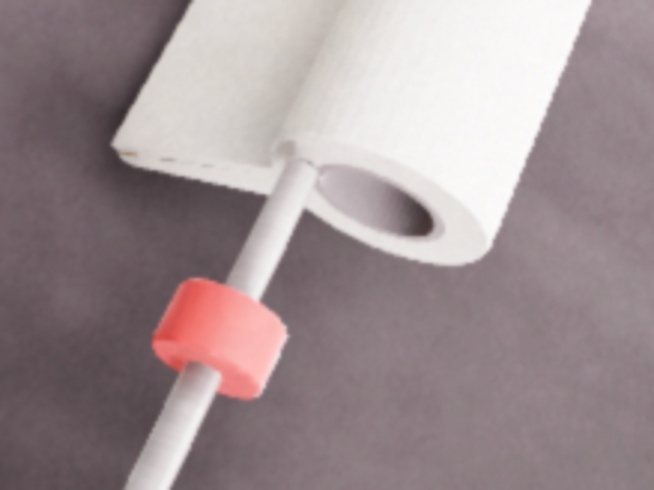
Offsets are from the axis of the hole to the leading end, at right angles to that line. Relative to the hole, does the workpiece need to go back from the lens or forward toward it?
Back from the lens, 8 mm.
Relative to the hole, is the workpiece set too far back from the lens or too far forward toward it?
Too far forward toward the lens, 8 mm.
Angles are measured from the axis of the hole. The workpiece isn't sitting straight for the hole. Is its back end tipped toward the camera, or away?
Toward
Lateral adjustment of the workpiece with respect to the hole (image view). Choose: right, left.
Right
